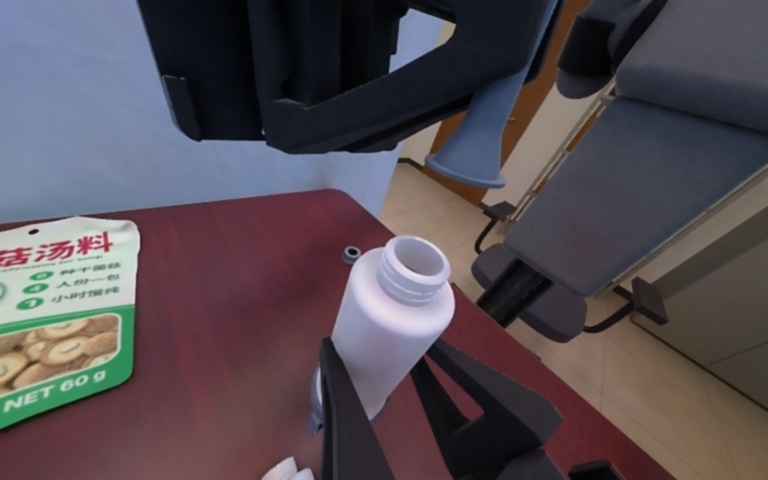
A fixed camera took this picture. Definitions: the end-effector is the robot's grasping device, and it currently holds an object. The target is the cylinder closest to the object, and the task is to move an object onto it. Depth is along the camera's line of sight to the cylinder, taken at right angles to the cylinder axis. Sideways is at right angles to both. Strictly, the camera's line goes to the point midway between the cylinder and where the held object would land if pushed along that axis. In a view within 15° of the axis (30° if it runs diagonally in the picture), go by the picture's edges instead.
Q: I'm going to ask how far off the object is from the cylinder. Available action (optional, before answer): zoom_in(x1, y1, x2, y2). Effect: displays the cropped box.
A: zoom_in(280, 10, 620, 350)
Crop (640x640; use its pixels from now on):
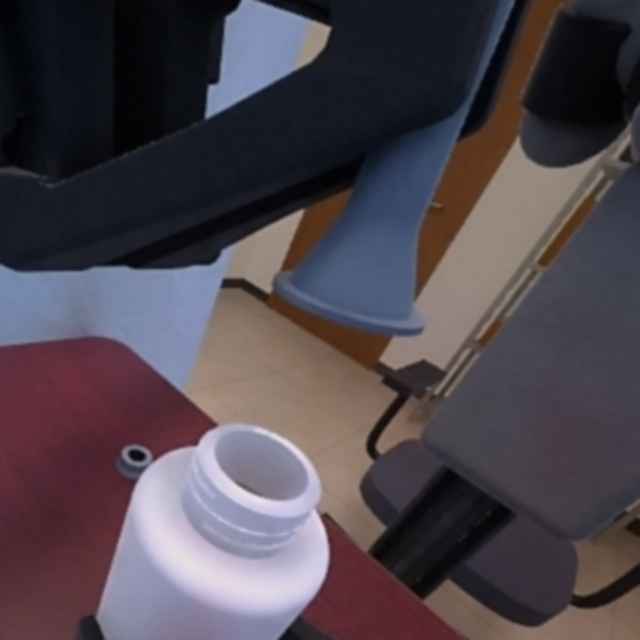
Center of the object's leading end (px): (345, 303)
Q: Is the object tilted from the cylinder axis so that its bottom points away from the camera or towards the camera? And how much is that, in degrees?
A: 0°
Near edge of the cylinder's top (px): (241, 501)
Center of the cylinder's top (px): (262, 462)
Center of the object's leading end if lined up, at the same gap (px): (344, 304)
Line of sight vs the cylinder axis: 55°
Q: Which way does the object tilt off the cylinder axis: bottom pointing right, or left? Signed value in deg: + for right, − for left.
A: 5
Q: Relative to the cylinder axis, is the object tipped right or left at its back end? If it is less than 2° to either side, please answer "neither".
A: Left
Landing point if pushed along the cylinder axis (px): (263, 461)
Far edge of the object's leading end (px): (352, 289)
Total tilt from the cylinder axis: 5°
